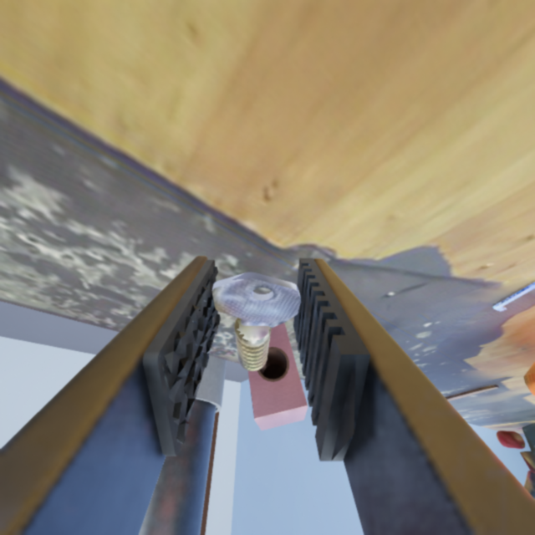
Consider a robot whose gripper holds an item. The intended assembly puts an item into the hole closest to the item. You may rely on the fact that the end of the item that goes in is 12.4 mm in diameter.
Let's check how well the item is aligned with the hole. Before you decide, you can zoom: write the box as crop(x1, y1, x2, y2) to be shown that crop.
crop(190, 300, 350, 460)
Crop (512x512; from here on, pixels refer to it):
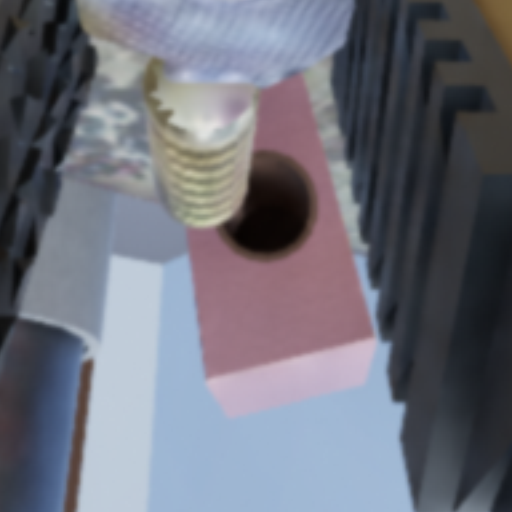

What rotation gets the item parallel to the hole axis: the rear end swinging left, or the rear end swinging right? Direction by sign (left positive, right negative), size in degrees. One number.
7

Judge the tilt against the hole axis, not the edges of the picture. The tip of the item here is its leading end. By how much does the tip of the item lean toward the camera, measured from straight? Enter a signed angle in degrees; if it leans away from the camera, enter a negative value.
-2°

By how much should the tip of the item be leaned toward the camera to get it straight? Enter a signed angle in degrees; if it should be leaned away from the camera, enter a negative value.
2°

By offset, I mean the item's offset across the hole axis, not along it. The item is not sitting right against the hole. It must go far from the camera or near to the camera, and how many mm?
Far from the camera, by 7.0 mm.
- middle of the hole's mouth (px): (264, 203)
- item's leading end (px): (201, 182)
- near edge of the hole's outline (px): (276, 252)
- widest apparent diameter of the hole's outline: 97 px
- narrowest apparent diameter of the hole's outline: 91 px
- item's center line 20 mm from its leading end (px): (201, 116)
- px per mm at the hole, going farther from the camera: 5.9
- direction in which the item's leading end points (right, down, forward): [-0.05, 0.66, 0.75]
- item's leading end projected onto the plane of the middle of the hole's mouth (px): (225, 258)
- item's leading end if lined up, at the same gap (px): (251, 117)
